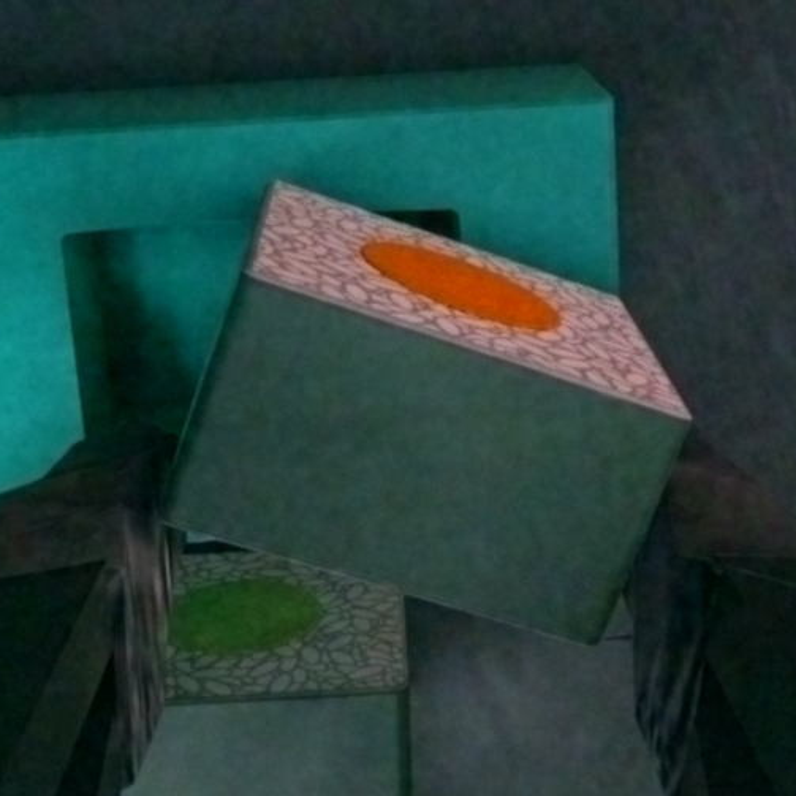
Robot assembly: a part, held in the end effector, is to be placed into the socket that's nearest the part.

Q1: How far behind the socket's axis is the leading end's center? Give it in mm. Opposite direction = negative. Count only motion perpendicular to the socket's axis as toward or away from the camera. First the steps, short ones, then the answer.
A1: Leading end at [413, 334], socket at [271, 333]
Gap along the axis ≈ 5.0 mm
Pushed straight in, it lands at [412, 320]
Its miss has a component of 17.1 px toward the viewer
Scale that way ≈ 9.49 px/mm
Offset = 17.1 / 9.49 = 1.8 mm
So: -1.8

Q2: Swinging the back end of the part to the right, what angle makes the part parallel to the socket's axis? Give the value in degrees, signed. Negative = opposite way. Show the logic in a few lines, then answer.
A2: Leading end at [413, 334]
30 mm back along its center line: [428, 440]
If it were straight, that would be at [425, 439]
The difference has a component of 3.4 px to the right
At about 12.33 px/mm, that's 3.4 / 12.33 = 0.3 mm
Its back end leans asin(0.3 / 30) = 1° that way, so its leading end points to the left
So: -1

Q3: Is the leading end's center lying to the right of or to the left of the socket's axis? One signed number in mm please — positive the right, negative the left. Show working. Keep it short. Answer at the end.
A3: Leading end at [413, 334], socket at [271, 333]
Gap along the axis ≈ 5.0 mm
Pushed straight in, it lands at [412, 320]
Its miss has a component of 139.9 px to the right
Scale that way ≈ 9.94 px/mm
Offset = 139.9 / 9.94 = 14.1 mm
So: 14.1

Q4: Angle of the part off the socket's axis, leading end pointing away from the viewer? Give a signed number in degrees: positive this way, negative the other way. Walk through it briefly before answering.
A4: Leading end at [413, 334]
30 mm back along its center line: [428, 440]
If it were straight, that would be at [425, 439]
The difference has a component of 1.1 px away from the viewer
At about 11.64 px/mm, that's 1.1 / 11.64 = 0.1 mm
Its back end leans asin(0.1 / 30) = 0° that way
So: 0

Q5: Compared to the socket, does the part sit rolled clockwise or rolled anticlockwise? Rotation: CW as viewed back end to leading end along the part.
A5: Clockwise

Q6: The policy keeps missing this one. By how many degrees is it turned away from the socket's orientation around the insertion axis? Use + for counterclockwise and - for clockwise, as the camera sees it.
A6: -23°

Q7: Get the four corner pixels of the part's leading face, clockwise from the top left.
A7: [269, 175], [622, 296], [548, 483], [200, 373]

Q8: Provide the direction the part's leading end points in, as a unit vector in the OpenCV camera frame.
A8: [-0.11, -0.25, 0.96]

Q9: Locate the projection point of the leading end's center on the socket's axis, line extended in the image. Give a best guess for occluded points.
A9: [268, 347]
